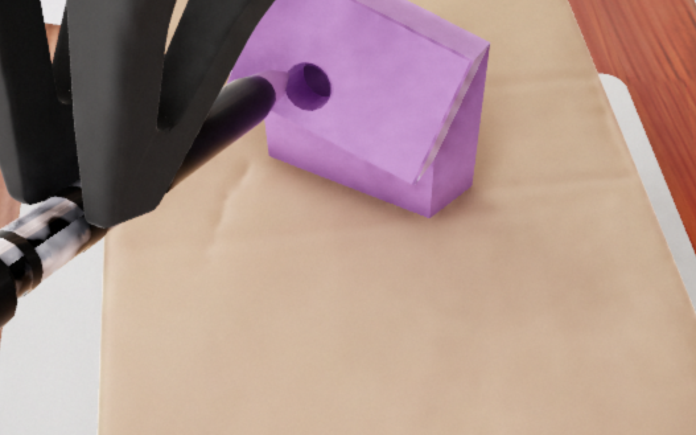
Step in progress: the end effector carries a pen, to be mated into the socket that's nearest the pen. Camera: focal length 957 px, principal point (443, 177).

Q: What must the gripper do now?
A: Swing the pen's back end 3 degrees right and 3 degrees up in the image, pivoting on its leading end. Move the pen 3.9 mm right and 3.0 mm down in the image. Then slide it straight in.
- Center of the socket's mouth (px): (307, 86)
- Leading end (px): (289, 72)
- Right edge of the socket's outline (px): (331, 88)
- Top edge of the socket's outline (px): (306, 62)
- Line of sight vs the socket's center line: 26 degrees
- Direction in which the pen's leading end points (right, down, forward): [0.28, -0.39, 0.88]
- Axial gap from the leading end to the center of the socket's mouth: 0.2 mm
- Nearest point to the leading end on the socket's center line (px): (307, 87)
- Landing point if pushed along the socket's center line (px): (289, 72)
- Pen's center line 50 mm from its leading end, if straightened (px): (176, 143)
